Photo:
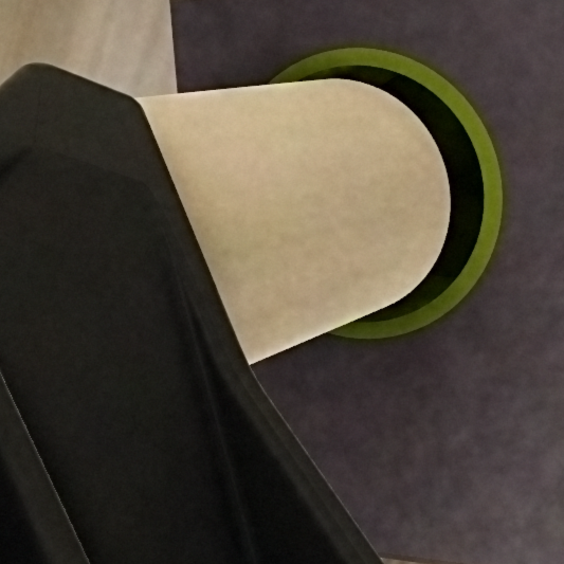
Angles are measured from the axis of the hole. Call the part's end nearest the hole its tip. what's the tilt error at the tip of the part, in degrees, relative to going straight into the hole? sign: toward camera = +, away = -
+6°
